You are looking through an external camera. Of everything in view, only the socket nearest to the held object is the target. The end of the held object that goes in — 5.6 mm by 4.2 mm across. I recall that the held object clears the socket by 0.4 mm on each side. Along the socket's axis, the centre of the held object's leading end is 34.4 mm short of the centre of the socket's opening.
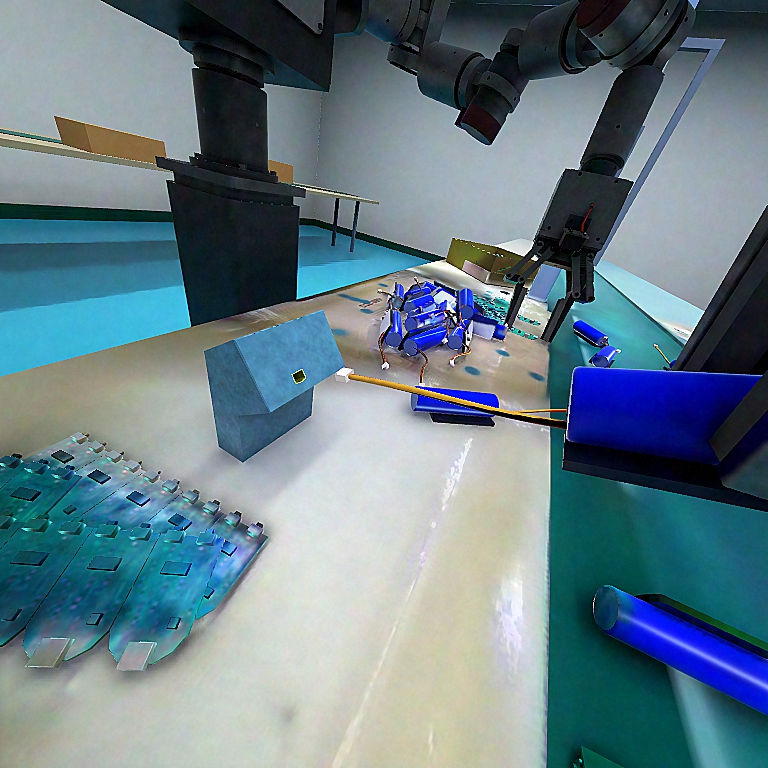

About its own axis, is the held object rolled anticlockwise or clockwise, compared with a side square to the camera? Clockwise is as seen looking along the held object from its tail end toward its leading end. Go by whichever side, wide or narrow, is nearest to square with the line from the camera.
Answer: Anticlockwise

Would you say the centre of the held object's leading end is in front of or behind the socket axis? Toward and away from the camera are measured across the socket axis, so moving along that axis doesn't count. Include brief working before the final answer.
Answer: Leading end at (339, 374), socket at (299, 376)
Gap along the axis ≈ 34.4 mm
Pushed straight in, it lands at (286, 383)
Its miss has a component of 13.8 px toward the viewer
Scale that way ≈ 1.75 px/mm
Offset = 13.8 / 1.75 = 7.9 mm
Final answer: In front

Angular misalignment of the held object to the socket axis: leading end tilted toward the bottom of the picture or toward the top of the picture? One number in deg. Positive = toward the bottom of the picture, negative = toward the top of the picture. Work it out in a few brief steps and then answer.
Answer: Leading end at (339, 374)
50 mm back along its center line: (465, 387)
If it were straight, that would be at (460, 353)
The difference has a component of 34.7 px toward the bottom of the picture
At about 3.31 px/mm, that's 34.7 / 3.31 = 10.5 mm
Its tail end leans asin(10.5 / 50) = 12° that way, so its leading end points toward the top of the picture
Final answer: -12

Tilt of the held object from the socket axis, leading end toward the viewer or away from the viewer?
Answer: Toward

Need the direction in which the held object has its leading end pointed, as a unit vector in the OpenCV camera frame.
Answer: [-0.85, -0.09, 0.52]
